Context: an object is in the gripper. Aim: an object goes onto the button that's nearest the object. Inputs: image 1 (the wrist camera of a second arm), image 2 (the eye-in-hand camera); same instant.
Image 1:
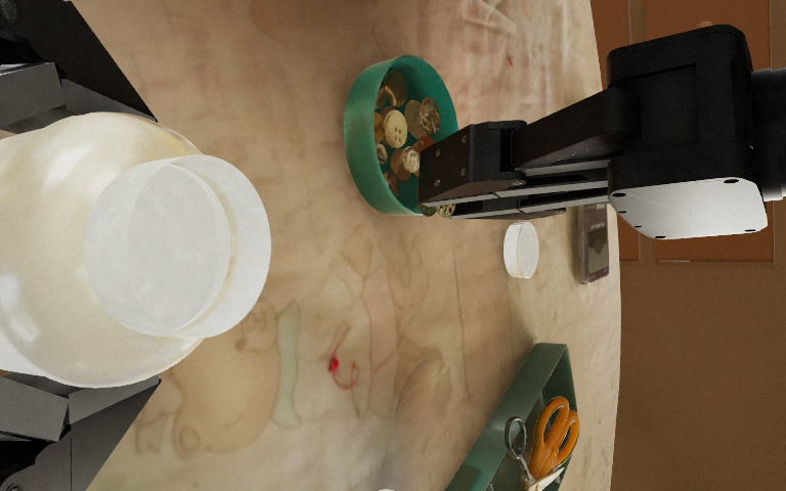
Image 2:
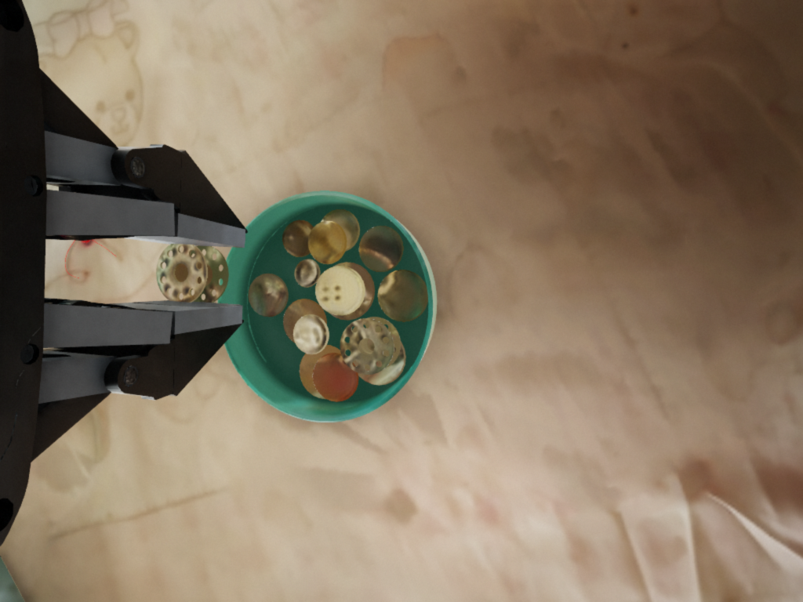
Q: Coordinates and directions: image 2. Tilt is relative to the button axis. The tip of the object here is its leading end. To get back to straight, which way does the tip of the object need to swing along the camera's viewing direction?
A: Away from the camera
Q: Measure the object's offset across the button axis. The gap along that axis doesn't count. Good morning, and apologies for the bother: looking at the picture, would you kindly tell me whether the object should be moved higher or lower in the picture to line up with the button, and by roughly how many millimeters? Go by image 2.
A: Lower, by 7.6 mm
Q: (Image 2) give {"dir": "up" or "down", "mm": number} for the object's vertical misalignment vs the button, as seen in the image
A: {"dir": "up", "mm": 7.6}
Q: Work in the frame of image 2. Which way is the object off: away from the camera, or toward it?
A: away
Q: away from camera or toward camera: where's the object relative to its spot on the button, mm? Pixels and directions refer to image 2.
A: away from camera, 7.5 mm
